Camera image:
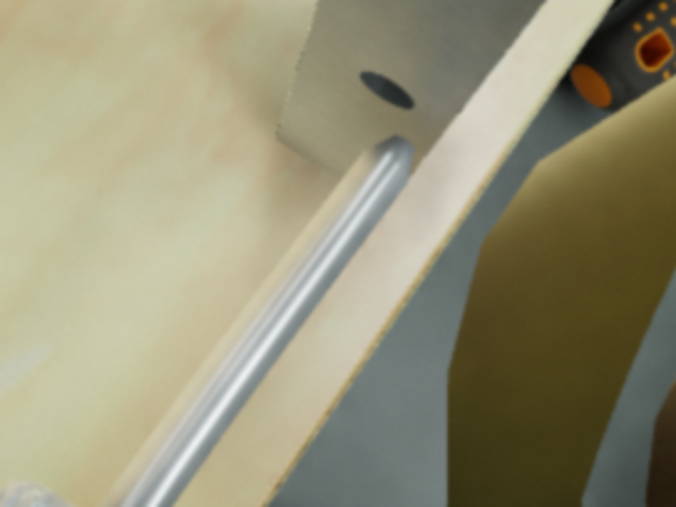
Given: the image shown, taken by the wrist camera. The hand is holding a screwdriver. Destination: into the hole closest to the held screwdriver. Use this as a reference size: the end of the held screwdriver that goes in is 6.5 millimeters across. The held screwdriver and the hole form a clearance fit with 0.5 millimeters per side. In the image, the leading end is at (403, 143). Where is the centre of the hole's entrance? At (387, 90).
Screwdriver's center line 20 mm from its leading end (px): (307, 271)
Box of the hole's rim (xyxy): [360, 71, 414, 108]
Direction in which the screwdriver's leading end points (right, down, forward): [0.60, -0.73, 0.32]
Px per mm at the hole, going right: 8.5
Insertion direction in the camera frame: [0.55, -0.80, 0.25]
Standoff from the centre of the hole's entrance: 3 mm
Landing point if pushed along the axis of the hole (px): (417, 121)
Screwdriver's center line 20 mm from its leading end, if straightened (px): (316, 281)
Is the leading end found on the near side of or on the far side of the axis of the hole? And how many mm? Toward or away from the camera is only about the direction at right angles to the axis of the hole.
4 mm to the far side
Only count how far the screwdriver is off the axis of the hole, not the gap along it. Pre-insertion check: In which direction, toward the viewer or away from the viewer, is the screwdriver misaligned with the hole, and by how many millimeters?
Away from the viewer, 4 mm
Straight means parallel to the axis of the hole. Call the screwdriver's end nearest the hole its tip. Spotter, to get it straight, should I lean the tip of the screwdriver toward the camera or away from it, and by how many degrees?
Toward the camera, 5°
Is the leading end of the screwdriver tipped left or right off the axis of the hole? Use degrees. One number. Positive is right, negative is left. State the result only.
4
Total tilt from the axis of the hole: 7 degrees
